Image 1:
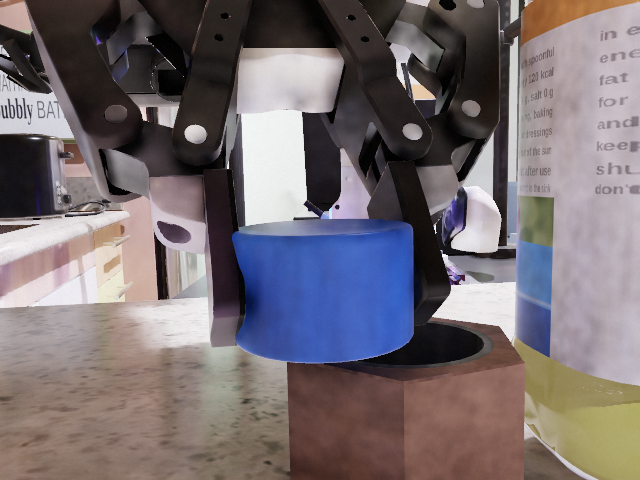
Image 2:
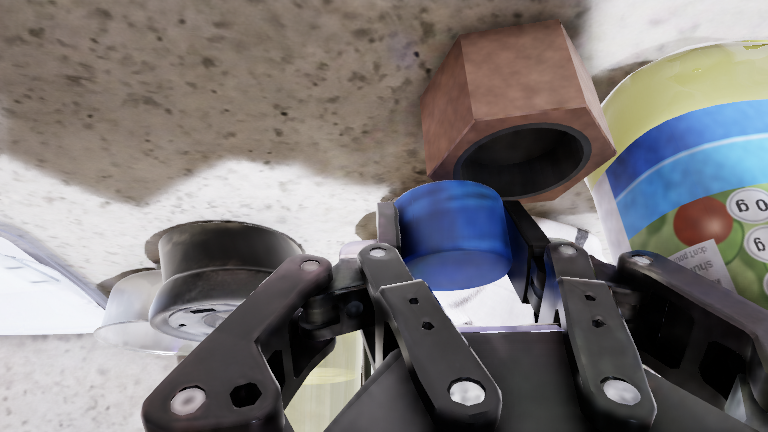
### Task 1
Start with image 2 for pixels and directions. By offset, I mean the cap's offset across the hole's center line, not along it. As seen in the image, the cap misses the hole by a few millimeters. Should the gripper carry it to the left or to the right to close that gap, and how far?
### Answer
To the right, 29 mm
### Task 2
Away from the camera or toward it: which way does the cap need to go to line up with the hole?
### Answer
toward
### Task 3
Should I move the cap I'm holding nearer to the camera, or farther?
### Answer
I should move it nearer.
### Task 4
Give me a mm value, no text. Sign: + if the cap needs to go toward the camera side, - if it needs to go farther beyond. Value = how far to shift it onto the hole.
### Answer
8
